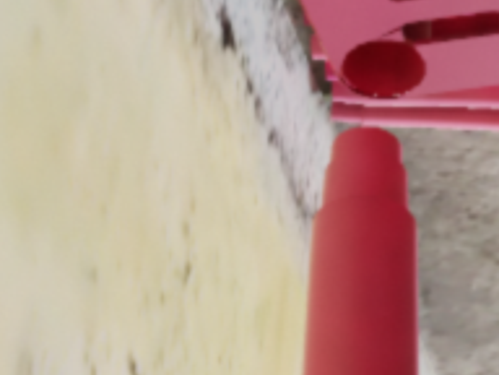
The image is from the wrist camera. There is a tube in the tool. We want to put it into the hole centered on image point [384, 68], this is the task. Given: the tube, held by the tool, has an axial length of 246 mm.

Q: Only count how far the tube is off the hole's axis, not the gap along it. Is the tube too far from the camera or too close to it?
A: Too far from the camera, by 9.5 mm.
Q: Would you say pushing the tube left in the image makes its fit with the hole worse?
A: Yes
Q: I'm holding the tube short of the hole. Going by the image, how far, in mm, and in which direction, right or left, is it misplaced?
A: 3.6 mm, left
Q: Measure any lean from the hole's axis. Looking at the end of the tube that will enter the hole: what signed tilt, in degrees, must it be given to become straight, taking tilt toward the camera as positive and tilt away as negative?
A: 5°
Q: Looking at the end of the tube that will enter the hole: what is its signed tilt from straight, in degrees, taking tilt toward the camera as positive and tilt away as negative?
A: -5°
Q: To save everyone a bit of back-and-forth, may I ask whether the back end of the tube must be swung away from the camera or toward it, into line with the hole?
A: Away
